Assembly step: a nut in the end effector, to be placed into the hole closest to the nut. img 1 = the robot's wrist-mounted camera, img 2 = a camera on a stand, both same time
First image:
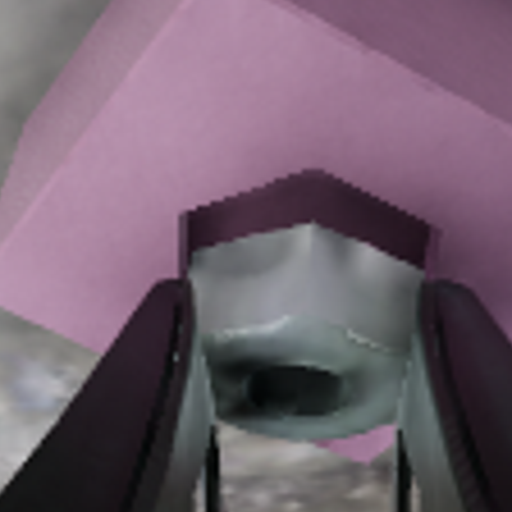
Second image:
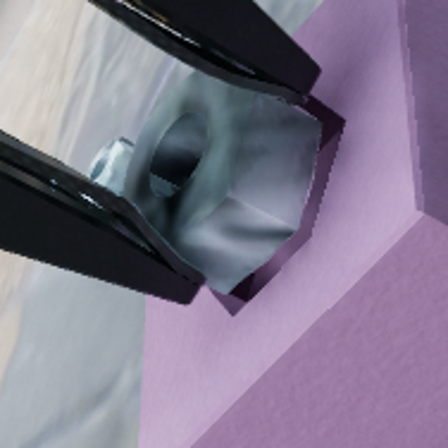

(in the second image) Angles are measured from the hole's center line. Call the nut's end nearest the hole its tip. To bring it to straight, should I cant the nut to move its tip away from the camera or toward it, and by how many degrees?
Tip toward the camera, 8°
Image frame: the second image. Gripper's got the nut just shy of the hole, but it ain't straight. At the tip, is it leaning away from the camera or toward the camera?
Away
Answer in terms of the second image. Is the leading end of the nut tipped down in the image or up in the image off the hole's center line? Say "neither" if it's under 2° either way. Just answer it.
neither
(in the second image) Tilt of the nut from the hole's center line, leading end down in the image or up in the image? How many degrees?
1° up
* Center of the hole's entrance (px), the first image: [305, 274]
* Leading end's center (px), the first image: [305, 290]
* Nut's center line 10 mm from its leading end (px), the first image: [297, 392]
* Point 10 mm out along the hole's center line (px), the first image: [300, 364]
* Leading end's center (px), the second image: [257, 193]
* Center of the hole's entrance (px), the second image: [270, 201]
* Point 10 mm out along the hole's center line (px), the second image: [186, 156]
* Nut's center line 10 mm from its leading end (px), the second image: [177, 154]
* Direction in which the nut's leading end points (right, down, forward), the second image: [0.77, 0.41, 0.49]
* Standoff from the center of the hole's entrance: 2 mm
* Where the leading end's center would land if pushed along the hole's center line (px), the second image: [271, 201]
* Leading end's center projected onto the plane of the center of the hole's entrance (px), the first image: [305, 276]
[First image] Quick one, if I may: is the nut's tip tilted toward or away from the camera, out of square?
Toward
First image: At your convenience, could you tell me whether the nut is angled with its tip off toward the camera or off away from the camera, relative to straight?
Toward
